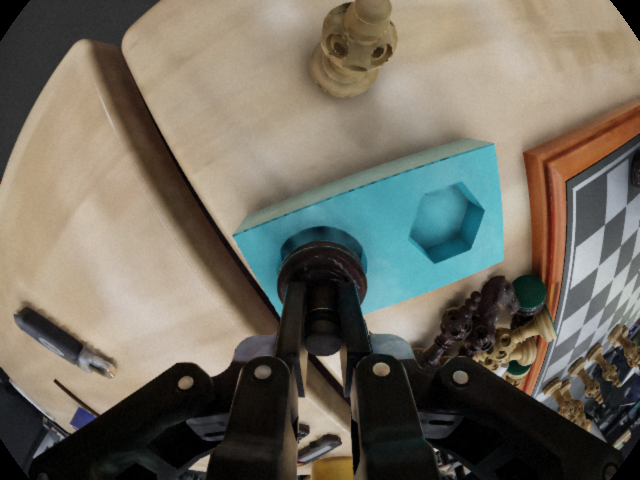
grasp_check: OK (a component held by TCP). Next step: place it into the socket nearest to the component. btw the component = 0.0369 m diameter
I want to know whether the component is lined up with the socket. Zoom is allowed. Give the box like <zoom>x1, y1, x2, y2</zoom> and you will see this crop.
<zoom>200, 130, 420, 350</zoom>
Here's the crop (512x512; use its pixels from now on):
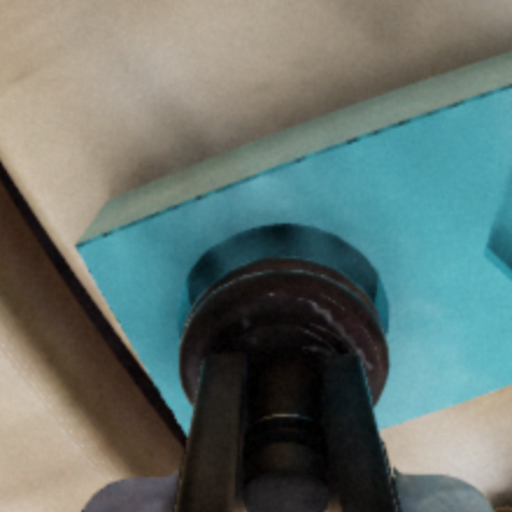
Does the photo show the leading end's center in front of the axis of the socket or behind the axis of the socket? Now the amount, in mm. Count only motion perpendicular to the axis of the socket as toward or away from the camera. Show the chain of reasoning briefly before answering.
Leading end at (283, 343), socket at (283, 324)
Gap along the axis ≈ 2.4 mm
Pushed straight in, it lands at (283, 335)
Its miss has a component of 11.3 px away from the viewer
Scale that way ≈ 4.55 px/mm
Offset = 11.3 / 4.55 = 2.5 mm
Answer: Behind, 2.5 mm
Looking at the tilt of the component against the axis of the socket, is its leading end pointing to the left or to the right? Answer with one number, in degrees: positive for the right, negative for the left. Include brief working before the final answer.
Leading end at (283, 343)
30 mm back along its center line: (285, 458)
If it were straight, that would be at (285, 458)
The difference has a component of 0.8 px to the left
At about 7.04 px/mm, that's 0.8 / 7.04 = 0.1 mm
Its back end leans asin(0.1 / 30) = 0° that way
Answer: 0
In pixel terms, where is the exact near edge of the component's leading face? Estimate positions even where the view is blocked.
(281, 252)
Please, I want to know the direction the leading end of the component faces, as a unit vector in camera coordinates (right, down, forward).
[0.00, -0.43, 0.90]
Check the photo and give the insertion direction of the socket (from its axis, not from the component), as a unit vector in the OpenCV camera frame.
[-0.01, -0.43, 0.90]
